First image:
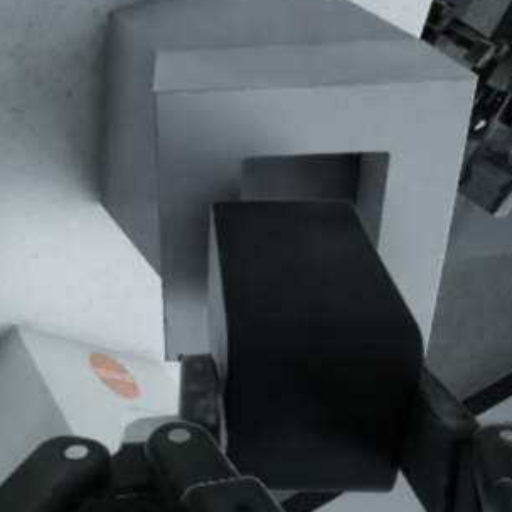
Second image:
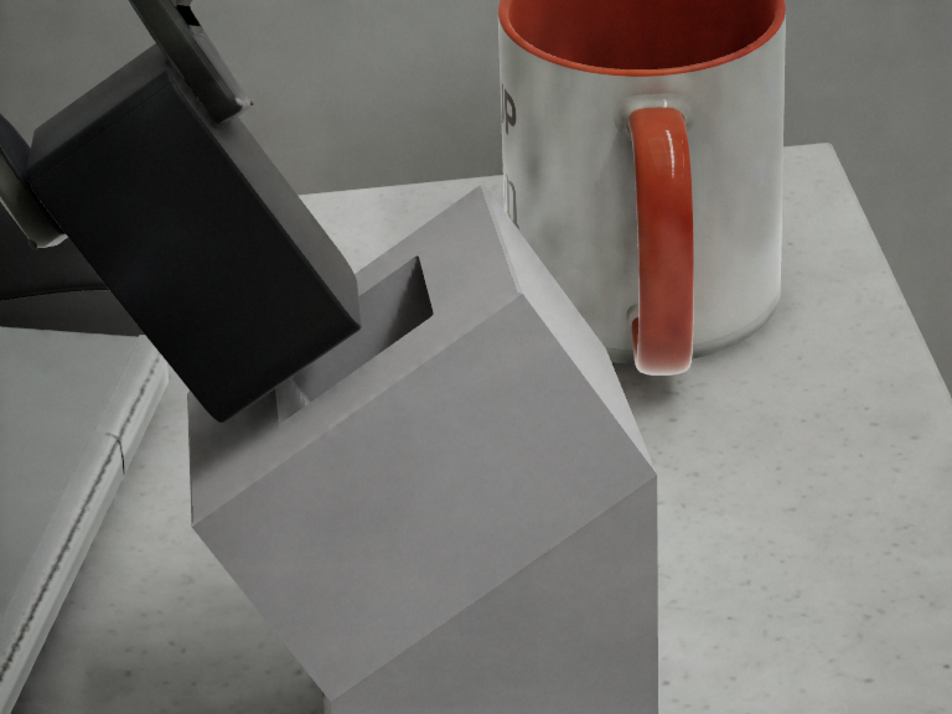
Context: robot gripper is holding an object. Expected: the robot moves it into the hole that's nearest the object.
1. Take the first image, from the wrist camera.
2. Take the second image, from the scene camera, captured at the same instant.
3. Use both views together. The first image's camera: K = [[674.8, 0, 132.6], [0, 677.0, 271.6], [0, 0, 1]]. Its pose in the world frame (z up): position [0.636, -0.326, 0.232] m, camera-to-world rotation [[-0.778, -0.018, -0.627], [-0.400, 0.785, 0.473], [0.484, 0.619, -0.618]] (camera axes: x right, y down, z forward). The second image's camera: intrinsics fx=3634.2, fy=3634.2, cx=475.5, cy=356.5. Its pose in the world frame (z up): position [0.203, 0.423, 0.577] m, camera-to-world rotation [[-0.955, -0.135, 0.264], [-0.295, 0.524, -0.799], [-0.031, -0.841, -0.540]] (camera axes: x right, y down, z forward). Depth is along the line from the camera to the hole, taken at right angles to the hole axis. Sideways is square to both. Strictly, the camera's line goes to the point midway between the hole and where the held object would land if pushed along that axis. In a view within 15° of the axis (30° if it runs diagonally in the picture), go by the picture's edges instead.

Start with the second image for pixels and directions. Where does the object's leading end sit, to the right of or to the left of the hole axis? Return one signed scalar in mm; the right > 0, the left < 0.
-13.1

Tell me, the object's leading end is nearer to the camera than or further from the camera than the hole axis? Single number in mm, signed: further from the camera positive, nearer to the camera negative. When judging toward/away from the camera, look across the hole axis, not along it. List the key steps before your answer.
The second image: leading end at (292, 352), hole at (350, 337)
The first image: leading end at (272, 261), hole at (309, 231)
Let g be the gap along the axis, d the offset away from the second image's camera, and s the offset to the right in the second image
s ≈ -13.1 mm
In the second image it looks 5.4 mm out along the axis: 0.96 g + 0.26 d = 5.4
In the first image it looks 4.7 mm out along the axis: 0.48 g - 0.85 d + 0.21 s = 4.7
Solving: g = 6.9 mm, d = -4.8 mm
Answer: -4.8

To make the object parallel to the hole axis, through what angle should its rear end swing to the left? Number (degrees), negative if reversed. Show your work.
Leading end at (292, 352)
50 mm back along its center line: (163, 186)
If it were straight, that would be at (163, 186)
The difference has a component of 0.2 px to the left
At about 4.35 px/mm, that's 0.2 / 4.35 = 0.0 mm
Its rear end leans asin(0.0 / 50) = 0° that way
Answer: 0

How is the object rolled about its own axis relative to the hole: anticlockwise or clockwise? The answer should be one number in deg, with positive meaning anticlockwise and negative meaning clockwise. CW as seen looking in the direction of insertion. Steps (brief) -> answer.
Across its leading end, its midline runs from (223, 400) to (361, 304)
Matched to the hole, that would run from (223, 401) to (361, 303)
So it's rolled about 2° clockwise
Answer: -2

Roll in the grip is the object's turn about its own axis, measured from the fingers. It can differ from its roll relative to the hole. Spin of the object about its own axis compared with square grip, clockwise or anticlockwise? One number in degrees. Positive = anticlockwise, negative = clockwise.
0

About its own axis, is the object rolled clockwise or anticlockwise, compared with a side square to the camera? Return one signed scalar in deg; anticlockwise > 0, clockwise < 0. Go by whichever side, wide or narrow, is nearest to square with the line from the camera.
-10

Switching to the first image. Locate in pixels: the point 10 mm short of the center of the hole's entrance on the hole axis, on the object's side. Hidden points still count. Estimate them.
(315, 246)

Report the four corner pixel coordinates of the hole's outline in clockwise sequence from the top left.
(241, 156), (390, 150), (371, 299), (238, 302)

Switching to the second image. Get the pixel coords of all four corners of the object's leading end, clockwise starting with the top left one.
(223, 372), (358, 277), (364, 332), (222, 430)

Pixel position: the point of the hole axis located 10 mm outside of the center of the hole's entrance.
(325, 304)

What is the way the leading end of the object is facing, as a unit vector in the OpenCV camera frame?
[0.58, 0.76, 0.29]

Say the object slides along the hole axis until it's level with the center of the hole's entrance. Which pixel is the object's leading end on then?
(309, 375)

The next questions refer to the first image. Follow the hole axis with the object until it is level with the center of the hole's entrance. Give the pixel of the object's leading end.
(269, 251)

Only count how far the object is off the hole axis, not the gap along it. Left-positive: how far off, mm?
13.7 mm

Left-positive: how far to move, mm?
-13.7 mm
